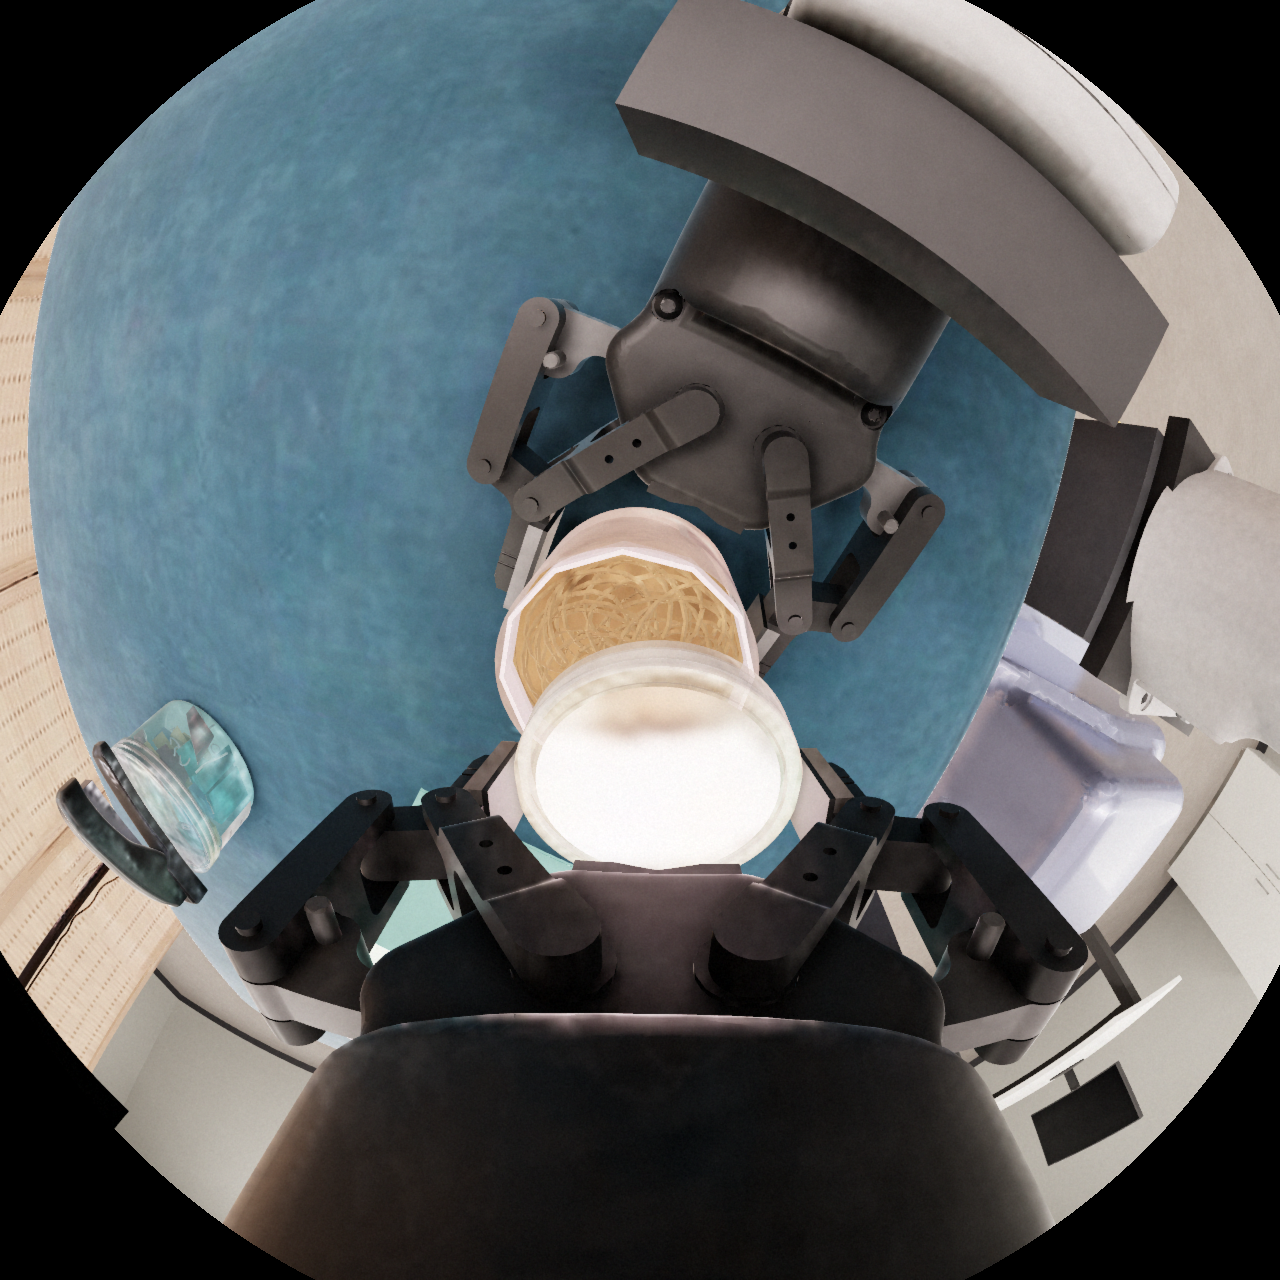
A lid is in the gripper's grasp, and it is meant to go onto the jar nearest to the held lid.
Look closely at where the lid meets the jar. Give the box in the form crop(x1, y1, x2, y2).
crop(350, 360, 1000, 1010)
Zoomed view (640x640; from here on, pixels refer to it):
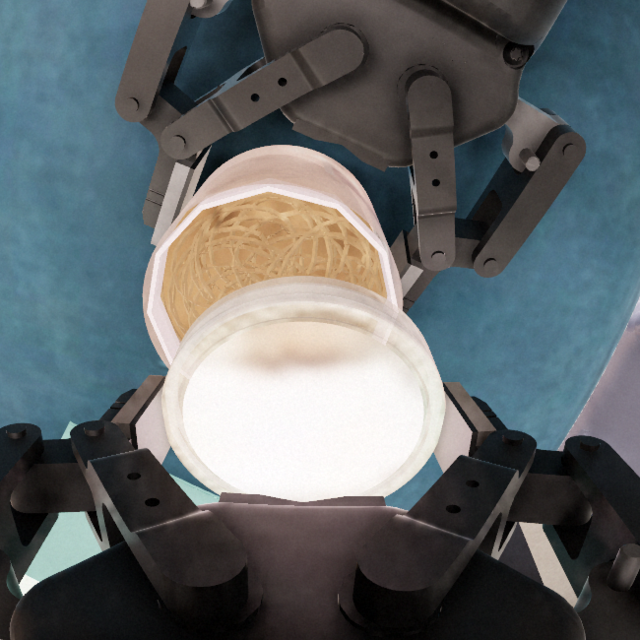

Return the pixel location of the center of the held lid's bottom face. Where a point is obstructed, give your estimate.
(303, 398)

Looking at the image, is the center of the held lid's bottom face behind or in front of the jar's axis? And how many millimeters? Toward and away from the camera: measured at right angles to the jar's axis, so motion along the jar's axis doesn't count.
Behind, 26.6 mm

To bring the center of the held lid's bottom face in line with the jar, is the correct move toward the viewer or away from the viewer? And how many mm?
Toward, 26.6 mm

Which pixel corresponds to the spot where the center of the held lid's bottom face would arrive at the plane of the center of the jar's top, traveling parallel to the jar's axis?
(303, 386)

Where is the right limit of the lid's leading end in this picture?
(433, 399)

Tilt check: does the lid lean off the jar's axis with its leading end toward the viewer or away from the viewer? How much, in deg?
0 degrees

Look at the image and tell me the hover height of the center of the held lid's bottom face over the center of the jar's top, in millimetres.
6.2 mm

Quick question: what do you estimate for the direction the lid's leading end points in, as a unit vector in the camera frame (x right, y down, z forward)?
[0.04, -0.40, 0.92]

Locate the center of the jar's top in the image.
(267, 313)

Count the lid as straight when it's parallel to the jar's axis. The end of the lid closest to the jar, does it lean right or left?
It leans right.

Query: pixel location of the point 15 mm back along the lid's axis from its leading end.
(302, 429)
